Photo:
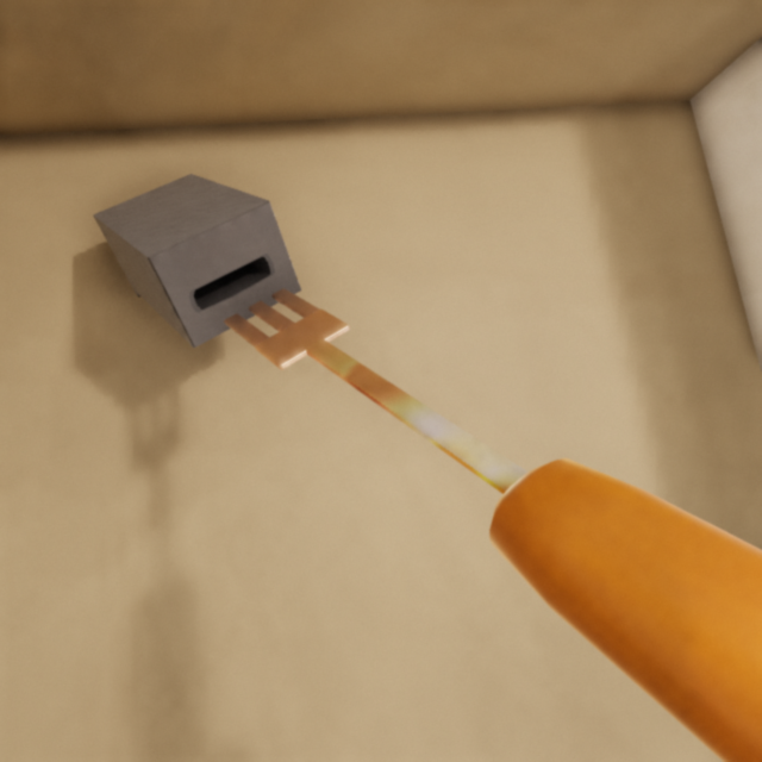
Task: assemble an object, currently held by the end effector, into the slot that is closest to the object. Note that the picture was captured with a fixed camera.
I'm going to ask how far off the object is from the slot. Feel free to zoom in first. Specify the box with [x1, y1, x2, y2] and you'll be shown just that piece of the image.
[110, 130, 430, 450]
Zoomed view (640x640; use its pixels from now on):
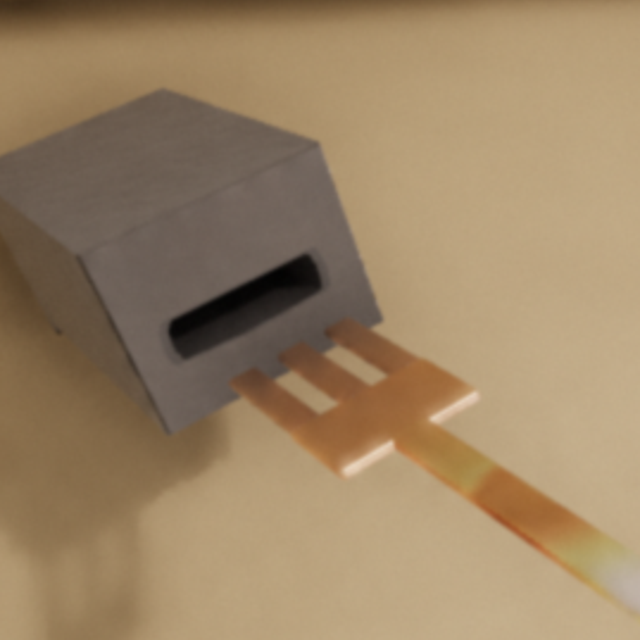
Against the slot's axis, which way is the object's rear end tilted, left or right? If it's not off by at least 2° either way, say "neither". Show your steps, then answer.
Leading end at (290, 351)
50 mm back along its center line: (559, 523)
If it were straight, that would be at (551, 526)
The difference has a component of 8.5 px right
At about 10.88 px/mm, that's 8.5 / 10.88 = 0.8 mm
Its rear end leans asin(0.8 / 50) = 1° that way, so its leading end points left
Answer: neither
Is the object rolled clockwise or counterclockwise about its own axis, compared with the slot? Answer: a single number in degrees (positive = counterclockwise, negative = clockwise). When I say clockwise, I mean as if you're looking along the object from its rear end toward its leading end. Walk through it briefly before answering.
Across its leading end, its midline runs from (228, 384) to (348, 319)
Matched to the slot, that would run from (228, 383) to (348, 319)
So it's rolled about 0°
Answer: 0
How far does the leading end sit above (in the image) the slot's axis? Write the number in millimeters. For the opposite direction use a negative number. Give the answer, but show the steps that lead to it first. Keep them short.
Leading end at (290, 351), slot at (247, 306)
Gap along the axis ≈ 13.1 mm
Pushed straight in, it lands at (244, 320)
Its miss has a component of 12.5 px down in the image
Scale that way ≈ 8.27 px/mm
Offset = 12.5 / 8.27 = 1.5 mm
Answer: -1.5
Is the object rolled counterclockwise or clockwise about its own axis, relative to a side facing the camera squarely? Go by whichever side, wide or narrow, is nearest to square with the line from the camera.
clockwise
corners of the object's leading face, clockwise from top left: (226, 379), (346, 314), (350, 324), (231, 388)
